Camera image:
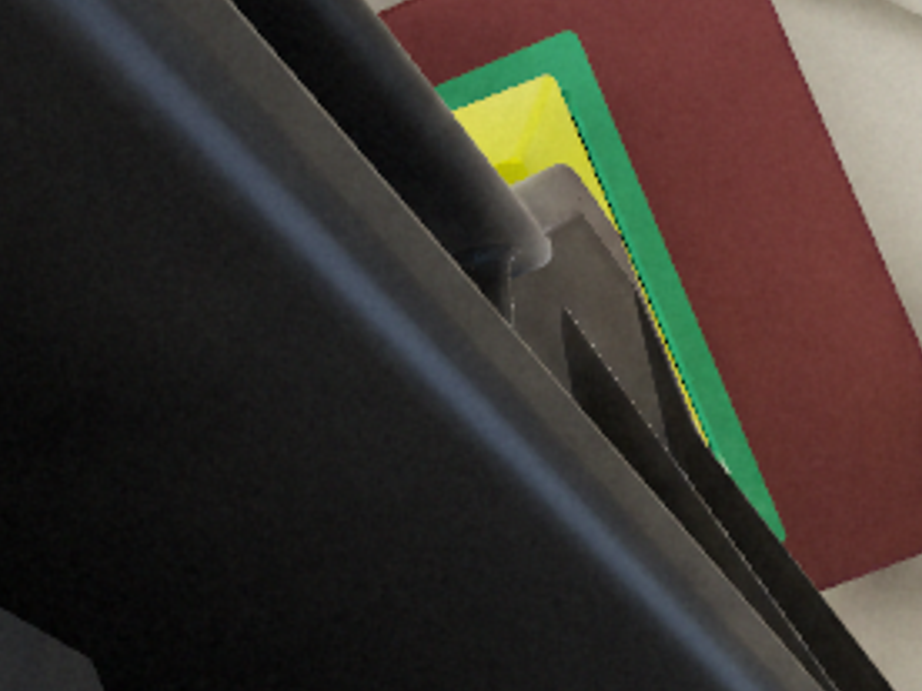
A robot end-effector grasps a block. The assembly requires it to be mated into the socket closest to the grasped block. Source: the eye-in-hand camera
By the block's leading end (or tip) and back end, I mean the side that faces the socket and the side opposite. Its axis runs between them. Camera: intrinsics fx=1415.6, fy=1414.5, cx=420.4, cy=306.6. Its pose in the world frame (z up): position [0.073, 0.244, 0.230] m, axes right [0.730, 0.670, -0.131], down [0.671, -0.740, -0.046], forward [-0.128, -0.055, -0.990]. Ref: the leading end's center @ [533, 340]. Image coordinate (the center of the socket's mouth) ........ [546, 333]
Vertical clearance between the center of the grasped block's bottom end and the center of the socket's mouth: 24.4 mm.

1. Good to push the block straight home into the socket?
Not yet. Swing the block's back end 3.8° to the right and 26.5° toward the top of the picture, pivoting on its leading end. Move the block 0.6 mm to the right and 1.5 mm toward the top of the picture. Then push it straight in.
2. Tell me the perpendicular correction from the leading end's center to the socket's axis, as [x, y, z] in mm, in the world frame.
[-0.6, 1.5, 0.0]
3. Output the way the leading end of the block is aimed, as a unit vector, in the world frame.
[-0.25, 0.37, -0.89]
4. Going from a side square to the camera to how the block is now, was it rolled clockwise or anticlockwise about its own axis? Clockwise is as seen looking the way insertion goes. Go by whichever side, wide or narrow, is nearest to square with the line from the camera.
anticlockwise
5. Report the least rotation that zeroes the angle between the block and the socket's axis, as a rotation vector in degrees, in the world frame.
[-22, -15, 0]
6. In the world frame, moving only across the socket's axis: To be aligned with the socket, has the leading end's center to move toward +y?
yes
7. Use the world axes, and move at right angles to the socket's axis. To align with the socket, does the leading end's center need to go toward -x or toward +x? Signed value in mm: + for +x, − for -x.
-0.6
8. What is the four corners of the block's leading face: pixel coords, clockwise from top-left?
[318, 162], [553, 69], [737, 509], [516, 569]
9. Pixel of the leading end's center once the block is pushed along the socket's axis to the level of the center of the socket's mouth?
[542, 344]
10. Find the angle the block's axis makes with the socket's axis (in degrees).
26.8°
